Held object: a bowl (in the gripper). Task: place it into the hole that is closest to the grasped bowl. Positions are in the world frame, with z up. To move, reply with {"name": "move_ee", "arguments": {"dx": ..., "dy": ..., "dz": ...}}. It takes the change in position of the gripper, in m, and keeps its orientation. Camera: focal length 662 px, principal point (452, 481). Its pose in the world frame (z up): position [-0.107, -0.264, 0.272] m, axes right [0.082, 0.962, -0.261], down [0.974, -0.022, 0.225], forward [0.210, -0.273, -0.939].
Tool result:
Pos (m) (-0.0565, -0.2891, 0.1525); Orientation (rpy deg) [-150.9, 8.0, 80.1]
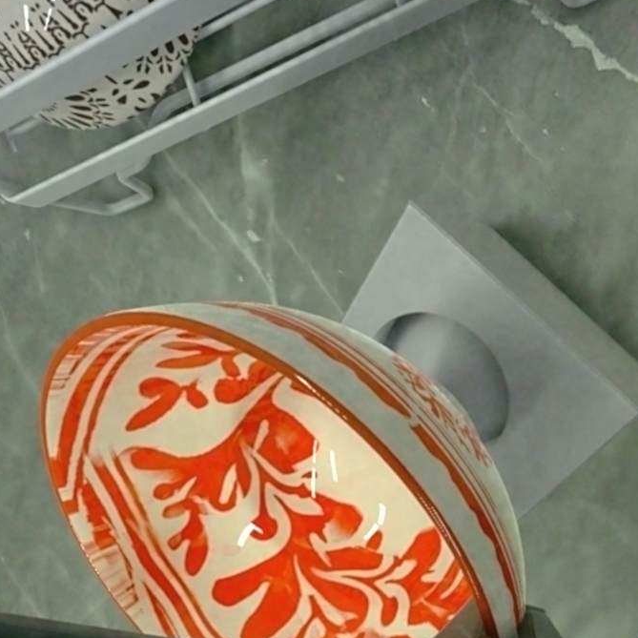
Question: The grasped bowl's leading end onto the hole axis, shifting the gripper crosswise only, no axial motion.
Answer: {"name": "move_ee", "arguments": {"dx": 0.0018, "dy": -0.0134, "dz": -0.0036}}

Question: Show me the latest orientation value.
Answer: [-150.9, 8.0, 80.1]

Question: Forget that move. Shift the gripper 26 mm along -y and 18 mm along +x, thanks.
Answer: {"name": "move_ee", "arguments": {"dx": 0.0180, "dy": -0.0260, "dz": 0.0000}}
